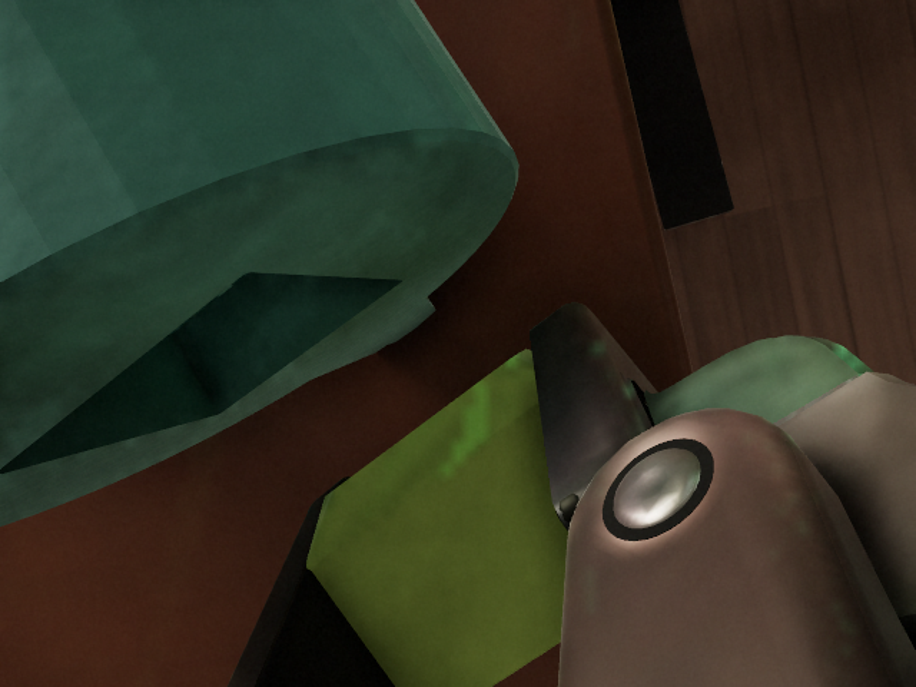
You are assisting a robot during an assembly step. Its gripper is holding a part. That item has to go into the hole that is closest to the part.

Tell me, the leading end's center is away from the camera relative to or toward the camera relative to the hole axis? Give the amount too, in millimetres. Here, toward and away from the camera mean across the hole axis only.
Away, 0.2 mm
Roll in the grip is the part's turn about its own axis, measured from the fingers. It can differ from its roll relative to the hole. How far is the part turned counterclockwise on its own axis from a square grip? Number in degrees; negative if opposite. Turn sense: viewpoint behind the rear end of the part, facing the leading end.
-7
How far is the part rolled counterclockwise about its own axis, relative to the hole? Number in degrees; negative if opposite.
-7
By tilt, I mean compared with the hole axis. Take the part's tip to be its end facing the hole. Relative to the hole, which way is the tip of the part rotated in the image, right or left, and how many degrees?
Left, 5 degrees
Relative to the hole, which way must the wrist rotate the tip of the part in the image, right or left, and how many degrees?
Right, 5 degrees
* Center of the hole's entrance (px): [229, 363]
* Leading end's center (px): [434, 416]
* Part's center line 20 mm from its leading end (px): [536, 555]
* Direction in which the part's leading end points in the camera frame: [-0.59, -0.80, 0.07]
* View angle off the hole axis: 76°
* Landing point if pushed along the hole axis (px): [357, 291]
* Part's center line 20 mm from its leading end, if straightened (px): [525, 563]
